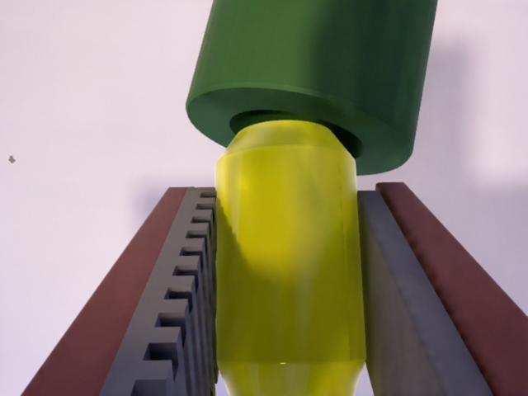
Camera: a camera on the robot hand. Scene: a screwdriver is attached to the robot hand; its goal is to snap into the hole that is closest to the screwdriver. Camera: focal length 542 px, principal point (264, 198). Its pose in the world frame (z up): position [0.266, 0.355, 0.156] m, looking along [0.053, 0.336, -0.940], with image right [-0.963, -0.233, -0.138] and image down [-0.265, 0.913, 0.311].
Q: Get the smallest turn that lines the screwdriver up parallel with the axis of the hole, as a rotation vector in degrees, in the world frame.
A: [0, 7, -12]
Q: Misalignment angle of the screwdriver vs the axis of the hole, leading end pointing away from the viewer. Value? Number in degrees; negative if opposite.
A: 1
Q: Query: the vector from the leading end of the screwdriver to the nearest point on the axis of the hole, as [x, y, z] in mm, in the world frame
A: [-1.7, 6.1, -10.0]
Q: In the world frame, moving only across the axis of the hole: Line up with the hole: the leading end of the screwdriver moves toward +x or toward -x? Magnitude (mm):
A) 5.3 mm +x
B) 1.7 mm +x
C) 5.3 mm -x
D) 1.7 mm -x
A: D
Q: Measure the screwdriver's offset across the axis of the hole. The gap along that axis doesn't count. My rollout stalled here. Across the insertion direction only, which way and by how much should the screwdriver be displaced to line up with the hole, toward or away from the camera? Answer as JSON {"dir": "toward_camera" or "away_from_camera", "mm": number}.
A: {"dir": "away_from_camera", "mm": 11.7}
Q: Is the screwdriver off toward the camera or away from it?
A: toward
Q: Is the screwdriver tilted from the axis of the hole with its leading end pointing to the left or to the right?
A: left
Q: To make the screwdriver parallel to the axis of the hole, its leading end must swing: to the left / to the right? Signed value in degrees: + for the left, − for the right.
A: -14
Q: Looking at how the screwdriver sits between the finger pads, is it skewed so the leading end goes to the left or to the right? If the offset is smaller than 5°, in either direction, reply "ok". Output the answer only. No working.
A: ok
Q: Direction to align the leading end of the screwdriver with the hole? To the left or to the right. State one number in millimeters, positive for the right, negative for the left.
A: 1.9
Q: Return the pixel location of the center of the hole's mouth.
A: (295, 138)
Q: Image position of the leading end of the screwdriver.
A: (283, 136)
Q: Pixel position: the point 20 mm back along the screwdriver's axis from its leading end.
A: (288, 284)
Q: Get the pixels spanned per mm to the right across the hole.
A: 6.3
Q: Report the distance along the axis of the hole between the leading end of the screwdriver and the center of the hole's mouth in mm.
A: 4.0 mm
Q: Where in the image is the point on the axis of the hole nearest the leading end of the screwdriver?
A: (290, 162)
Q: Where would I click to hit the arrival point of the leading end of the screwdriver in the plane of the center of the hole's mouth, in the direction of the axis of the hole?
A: (289, 109)
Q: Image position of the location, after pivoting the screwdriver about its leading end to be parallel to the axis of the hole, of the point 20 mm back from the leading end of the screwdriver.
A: (251, 280)
